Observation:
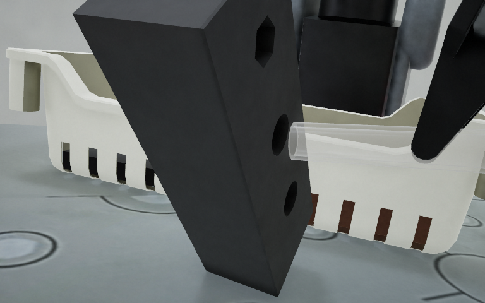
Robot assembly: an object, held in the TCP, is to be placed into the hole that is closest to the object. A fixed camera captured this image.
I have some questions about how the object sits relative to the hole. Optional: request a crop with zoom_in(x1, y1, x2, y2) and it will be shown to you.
zoom_in(230, 40, 420, 230)
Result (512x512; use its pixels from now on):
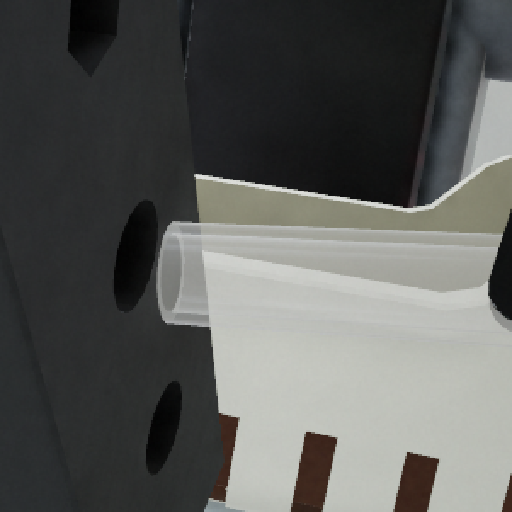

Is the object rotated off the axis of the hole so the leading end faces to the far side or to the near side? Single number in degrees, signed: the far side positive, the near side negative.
-2

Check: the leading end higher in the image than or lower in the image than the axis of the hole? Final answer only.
Lower

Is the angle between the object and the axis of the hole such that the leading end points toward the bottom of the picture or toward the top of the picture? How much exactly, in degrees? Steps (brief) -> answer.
Leading end at (171, 273)
30 mm back along its center line: (419, 286)
If it were straight, that would be at (412, 324)
The difference has a component of 38.9 px toward the top of the picture
At about 8.56 px/mm, that's 38.9 / 8.56 = 4.5 mm
Its tail end leans asin(4.5 / 30) = 9° that way, so its leading end points toward the bottom of the picture
Answer: 9 degrees down

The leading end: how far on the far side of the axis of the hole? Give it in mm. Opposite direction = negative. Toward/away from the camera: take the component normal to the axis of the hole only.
9.4

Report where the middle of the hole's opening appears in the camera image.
(136, 256)

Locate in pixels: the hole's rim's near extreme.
(117, 252)

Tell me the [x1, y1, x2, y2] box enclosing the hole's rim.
[113, 199, 157, 312]

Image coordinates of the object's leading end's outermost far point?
(184, 275)

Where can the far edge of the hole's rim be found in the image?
(154, 260)

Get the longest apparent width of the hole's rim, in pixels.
116

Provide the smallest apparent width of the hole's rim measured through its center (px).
38

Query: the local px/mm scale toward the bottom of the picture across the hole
8.3

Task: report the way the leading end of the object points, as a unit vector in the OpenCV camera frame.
[-0.93, -0.06, 0.37]

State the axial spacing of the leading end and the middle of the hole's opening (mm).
1.8

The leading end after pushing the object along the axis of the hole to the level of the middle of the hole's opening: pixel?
(158, 270)

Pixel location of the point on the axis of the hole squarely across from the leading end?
(150, 259)

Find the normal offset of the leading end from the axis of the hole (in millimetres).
9.4
